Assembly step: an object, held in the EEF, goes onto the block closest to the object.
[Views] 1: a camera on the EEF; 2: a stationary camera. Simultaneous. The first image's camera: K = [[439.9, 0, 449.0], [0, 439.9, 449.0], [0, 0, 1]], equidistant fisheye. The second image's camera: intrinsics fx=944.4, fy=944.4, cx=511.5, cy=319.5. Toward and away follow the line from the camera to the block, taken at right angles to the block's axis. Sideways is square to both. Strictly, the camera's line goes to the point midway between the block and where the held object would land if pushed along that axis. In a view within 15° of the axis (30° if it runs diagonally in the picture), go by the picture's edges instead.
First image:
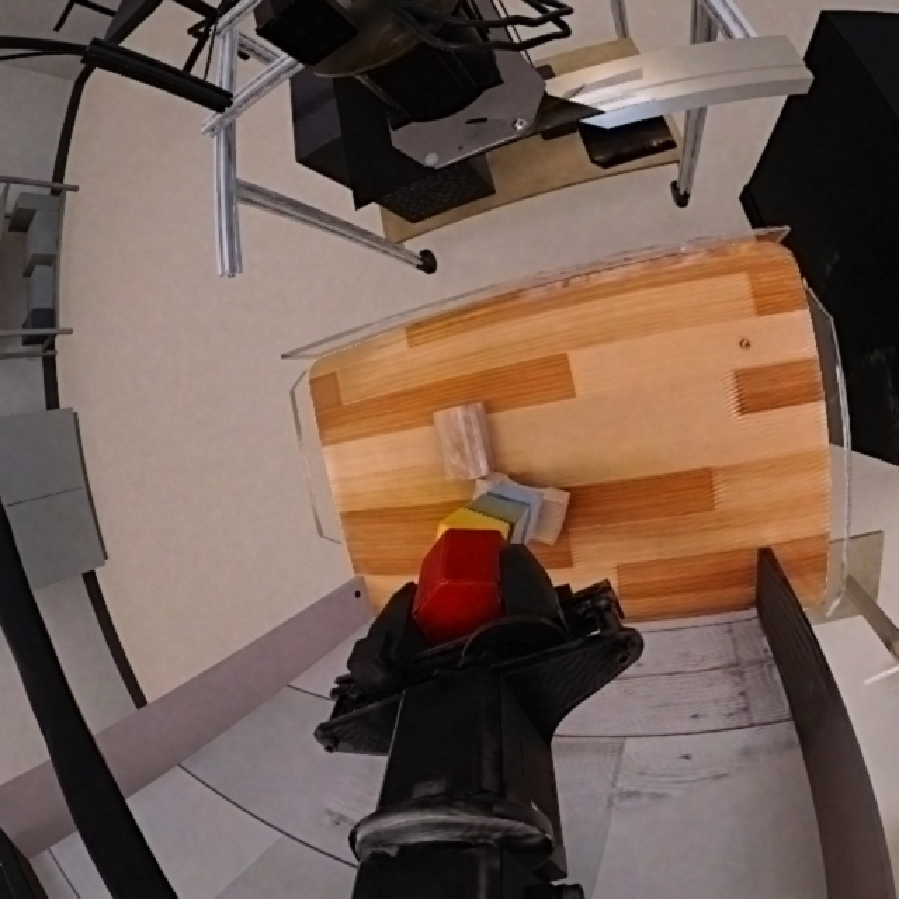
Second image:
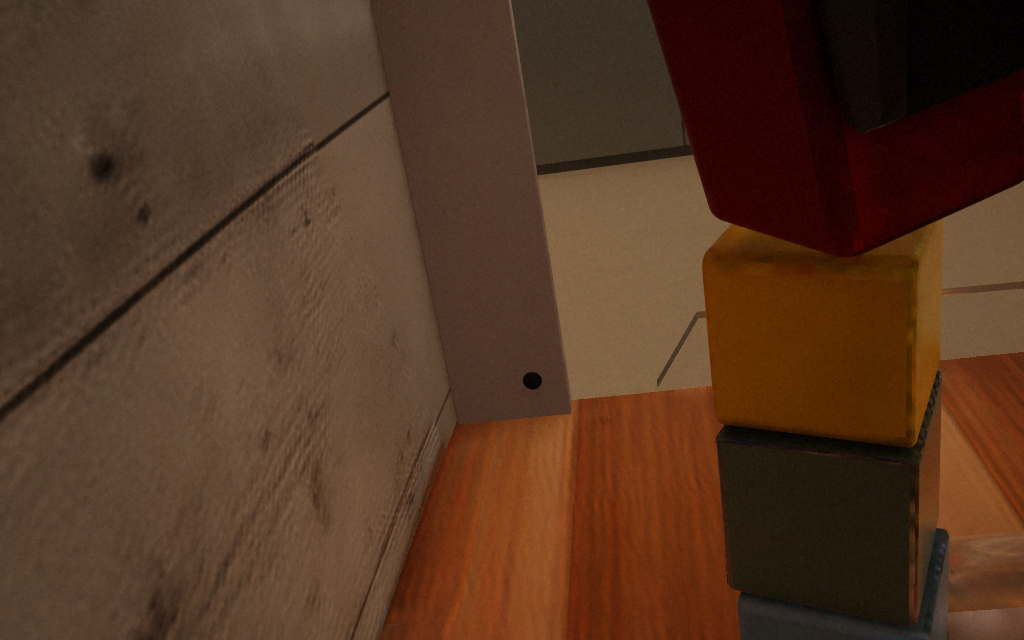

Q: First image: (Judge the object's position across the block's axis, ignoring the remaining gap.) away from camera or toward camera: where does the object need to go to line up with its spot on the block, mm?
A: away from camera, 11.6 mm
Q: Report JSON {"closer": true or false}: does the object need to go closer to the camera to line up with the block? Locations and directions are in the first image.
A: {"closer": false}
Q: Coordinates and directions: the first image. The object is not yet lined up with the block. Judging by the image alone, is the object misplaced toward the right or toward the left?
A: Toward the right
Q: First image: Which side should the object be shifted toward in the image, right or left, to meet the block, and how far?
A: Left, 6.1 mm
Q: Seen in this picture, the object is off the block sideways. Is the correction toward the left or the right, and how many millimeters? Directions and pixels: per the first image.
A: Toward the left, 6.1 mm
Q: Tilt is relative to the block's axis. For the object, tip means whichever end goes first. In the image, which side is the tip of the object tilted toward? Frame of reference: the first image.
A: Left
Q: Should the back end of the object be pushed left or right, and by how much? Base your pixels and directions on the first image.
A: Left, 20°
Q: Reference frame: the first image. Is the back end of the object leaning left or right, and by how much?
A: Right, 20°
